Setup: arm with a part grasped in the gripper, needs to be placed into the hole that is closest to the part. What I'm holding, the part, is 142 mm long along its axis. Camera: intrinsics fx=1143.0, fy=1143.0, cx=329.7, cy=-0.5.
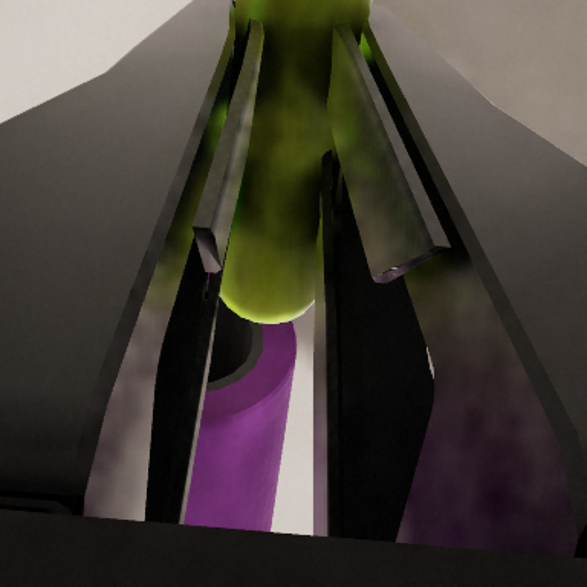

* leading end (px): [266, 300]
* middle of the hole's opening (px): [187, 334]
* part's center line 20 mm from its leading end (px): [284, 153]
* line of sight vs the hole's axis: 45°
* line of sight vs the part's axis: 46°
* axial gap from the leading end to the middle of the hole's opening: 18.1 mm
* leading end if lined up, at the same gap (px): [196, 222]
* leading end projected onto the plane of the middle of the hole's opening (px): [251, 416]
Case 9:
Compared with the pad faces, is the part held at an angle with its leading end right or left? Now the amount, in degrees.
1° right
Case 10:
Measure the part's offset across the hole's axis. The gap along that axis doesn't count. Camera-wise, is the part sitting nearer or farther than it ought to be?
nearer
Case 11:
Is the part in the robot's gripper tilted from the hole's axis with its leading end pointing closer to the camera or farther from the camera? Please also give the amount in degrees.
0°
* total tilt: 0°
